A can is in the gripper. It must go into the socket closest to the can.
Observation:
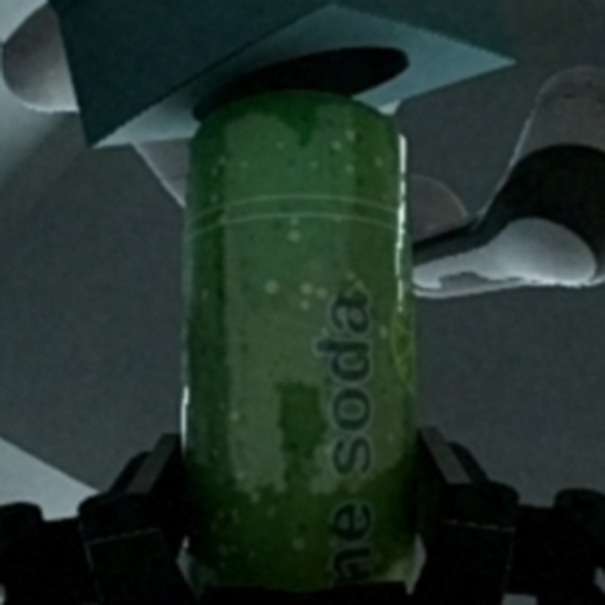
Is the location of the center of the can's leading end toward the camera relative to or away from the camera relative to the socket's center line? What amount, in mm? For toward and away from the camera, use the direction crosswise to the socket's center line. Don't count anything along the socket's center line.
Unclear from this view: somewhere between 10.0 mm toward and 4.0 mm away. A closer look or another angle would help.
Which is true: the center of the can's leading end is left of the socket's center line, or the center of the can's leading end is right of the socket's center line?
left
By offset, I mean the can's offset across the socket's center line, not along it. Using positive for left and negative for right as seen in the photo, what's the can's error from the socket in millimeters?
+4.6 mm
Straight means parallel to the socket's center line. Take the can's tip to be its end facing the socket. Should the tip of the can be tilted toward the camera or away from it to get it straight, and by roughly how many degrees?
Toward the camera, 17°
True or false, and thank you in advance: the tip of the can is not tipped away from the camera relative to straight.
False
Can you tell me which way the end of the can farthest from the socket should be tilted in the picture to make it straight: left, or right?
Right
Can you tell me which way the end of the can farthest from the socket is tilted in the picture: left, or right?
Left
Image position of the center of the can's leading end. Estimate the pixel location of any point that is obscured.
(296, 132)
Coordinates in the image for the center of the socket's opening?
(301, 88)
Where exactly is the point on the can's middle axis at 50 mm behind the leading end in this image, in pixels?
(298, 319)
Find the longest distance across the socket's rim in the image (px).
227 px
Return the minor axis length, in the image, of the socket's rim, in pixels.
54 px
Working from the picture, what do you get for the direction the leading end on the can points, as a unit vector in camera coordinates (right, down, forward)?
[-0.01, -1.00, 0.05]
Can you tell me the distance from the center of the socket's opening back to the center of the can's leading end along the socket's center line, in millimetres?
12.4 mm
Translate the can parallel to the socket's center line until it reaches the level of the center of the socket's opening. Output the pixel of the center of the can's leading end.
(284, 89)
